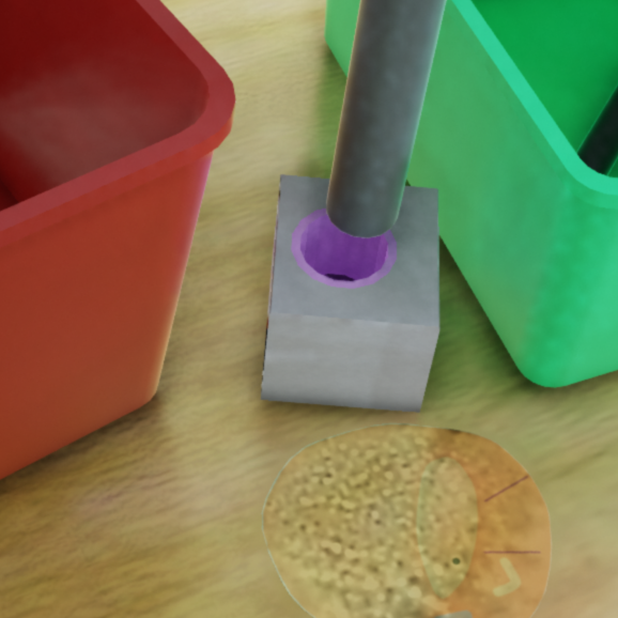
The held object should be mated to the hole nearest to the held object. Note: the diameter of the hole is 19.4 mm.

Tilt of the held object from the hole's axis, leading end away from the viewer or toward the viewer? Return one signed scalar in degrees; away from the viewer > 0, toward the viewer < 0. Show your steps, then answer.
If it were straight, the held object would be seen about 41° from end-on
It's seen about 42° from end-on
Its back end leans 42 - 41 = 1° away from the viewer, so its leading end points toward the viewer
So: -1
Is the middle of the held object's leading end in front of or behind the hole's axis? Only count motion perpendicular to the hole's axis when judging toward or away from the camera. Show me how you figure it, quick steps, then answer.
Leading end at (361, 214), hole at (344, 246)
Gap along the axis ≈ 8.2 mm
Pushed straight in, it lands at (357, 238)
Its miss has a component of 9.9 px away from the viewer
Scale that way ≈ 3.43 px/mm
Offset = 9.9 / 3.43 = 2.9 mm
So: Behind
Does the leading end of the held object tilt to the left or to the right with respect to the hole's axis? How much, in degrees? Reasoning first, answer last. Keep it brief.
Leading end at (361, 214)
50 mm back along its center line: (394, 44)
If it were straight, that would be at (388, 45)
The difference has a component of 5.4 px to the right
At about 5.15 px/mm, that's 5.4 / 5.15 = 1.0 mm
Its back end leans asin(1.0 / 50) = 1° that way, so its leading end points to the left
So: 1 degree left
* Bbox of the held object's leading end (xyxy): [325, 187, 396, 241]
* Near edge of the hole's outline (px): (338, 280)
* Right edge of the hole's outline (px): (388, 253)
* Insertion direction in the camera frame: [-0.08, 0.64, 0.76]
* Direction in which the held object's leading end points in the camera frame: [-0.10, 0.65, 0.75]
